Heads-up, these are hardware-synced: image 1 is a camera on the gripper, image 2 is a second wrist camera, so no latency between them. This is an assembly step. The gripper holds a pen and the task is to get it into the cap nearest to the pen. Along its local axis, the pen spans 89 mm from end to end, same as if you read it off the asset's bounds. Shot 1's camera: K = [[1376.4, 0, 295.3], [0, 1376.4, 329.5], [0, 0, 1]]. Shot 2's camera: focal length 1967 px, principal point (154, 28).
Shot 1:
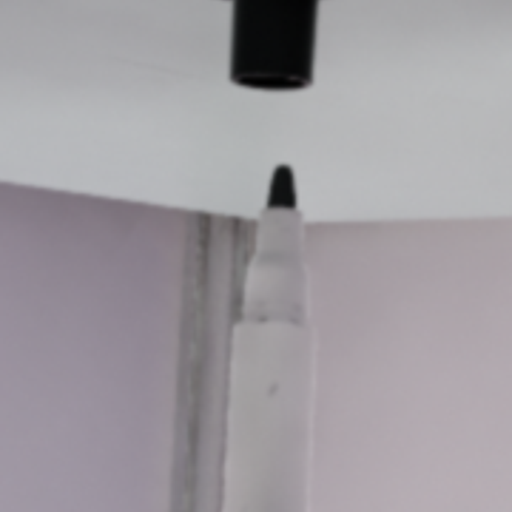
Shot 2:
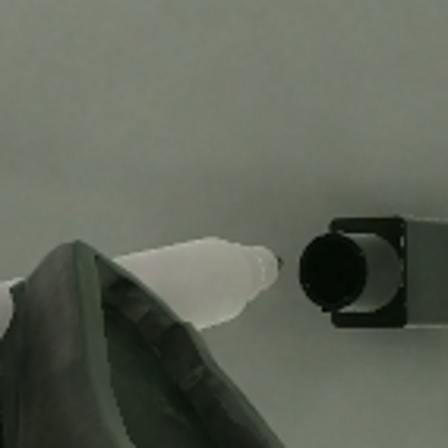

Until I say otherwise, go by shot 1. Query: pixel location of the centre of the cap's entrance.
(271, 82)
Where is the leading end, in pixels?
(283, 166)
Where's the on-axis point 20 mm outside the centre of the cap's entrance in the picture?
(261, 265)
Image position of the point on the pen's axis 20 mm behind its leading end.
(274, 344)
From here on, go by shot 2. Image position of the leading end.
(276, 263)
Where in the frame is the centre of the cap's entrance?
(331, 271)
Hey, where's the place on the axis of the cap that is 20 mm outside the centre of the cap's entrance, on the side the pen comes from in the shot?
(254, 269)
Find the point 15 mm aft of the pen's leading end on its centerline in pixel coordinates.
(225, 276)
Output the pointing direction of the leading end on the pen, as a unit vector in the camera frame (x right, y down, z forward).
[0.43, 0.01, 0.90]
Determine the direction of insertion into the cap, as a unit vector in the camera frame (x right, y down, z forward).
[0.51, 0.12, 0.85]
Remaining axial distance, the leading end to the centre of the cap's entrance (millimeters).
8.8 mm
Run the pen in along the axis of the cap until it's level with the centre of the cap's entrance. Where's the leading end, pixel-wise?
(309, 264)
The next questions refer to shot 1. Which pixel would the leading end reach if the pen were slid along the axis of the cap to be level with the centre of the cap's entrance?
(287, 87)
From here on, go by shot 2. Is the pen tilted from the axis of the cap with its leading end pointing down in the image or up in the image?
up
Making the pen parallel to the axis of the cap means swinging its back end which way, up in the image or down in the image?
up
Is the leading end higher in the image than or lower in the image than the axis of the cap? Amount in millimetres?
higher, 0.8 mm
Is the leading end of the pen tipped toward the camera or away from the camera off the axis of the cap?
away
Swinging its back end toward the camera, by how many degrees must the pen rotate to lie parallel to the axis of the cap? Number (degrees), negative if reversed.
-5
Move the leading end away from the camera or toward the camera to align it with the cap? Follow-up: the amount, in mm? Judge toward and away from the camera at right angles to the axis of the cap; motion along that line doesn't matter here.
toward, 3.0 mm
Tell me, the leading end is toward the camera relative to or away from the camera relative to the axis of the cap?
away
